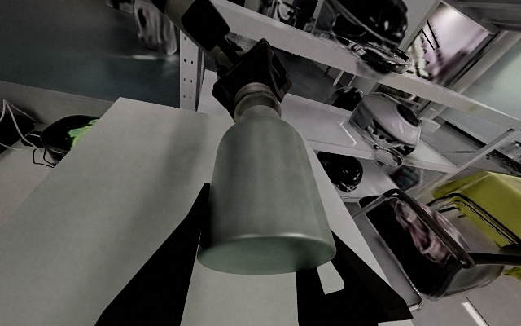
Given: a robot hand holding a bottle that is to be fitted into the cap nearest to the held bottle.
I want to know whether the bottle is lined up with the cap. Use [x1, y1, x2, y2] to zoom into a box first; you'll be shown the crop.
[140, 36, 430, 326]
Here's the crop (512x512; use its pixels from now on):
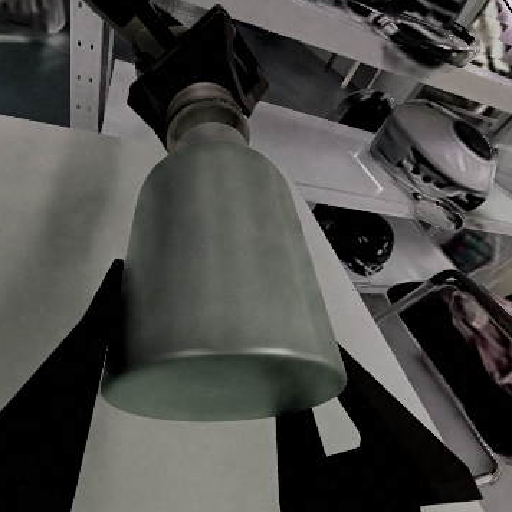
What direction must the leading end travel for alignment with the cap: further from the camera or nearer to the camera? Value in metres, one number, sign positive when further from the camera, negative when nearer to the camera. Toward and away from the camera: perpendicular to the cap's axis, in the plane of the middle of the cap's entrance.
0.0002
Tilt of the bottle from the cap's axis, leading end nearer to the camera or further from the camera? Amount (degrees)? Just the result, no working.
nearer, 1.8°
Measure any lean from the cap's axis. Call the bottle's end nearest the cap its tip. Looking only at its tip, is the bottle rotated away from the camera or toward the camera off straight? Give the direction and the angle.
Toward the camera, 1.8°
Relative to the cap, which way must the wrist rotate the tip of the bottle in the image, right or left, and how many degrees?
Left, 5.8 degrees
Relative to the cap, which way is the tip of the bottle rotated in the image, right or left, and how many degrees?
Right, 5.8 degrees
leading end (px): (212, 156)
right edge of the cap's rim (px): (246, 132)
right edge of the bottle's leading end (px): (248, 149)
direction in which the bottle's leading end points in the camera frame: [-0.03, -0.74, 0.68]
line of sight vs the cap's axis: 30.0°
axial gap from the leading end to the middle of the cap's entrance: 0.0163 m
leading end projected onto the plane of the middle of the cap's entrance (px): (208, 141)
